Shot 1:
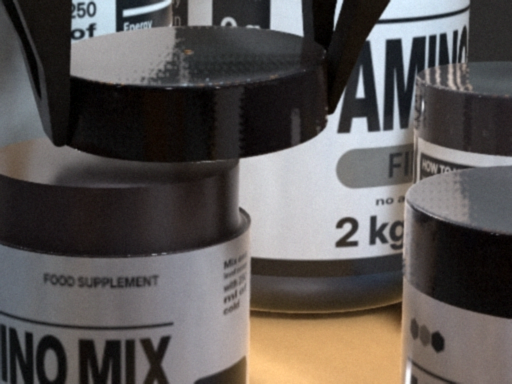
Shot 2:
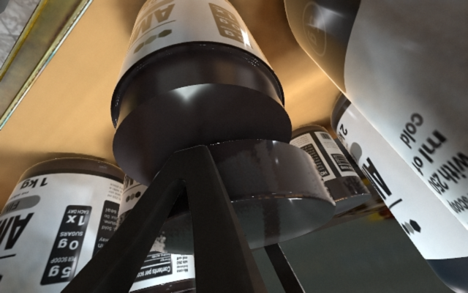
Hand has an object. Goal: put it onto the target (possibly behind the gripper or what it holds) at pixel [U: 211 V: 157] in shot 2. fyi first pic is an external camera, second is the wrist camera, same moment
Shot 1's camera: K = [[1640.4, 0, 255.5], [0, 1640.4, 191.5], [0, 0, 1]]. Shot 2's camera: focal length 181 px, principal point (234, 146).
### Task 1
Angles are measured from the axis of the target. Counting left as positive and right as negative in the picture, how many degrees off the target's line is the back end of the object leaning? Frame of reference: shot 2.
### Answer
4°
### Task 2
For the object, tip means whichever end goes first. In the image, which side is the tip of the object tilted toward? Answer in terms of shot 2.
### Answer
Right
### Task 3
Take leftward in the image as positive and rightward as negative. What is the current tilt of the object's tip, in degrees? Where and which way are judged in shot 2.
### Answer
-4°
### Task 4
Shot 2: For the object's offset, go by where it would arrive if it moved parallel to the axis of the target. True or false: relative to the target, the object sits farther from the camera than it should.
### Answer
True
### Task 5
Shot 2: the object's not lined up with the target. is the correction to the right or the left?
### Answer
to the left
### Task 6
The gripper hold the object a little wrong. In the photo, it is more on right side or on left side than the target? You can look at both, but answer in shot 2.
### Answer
Right side
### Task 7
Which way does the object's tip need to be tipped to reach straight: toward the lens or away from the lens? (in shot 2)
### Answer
Toward the lens, by 2°.
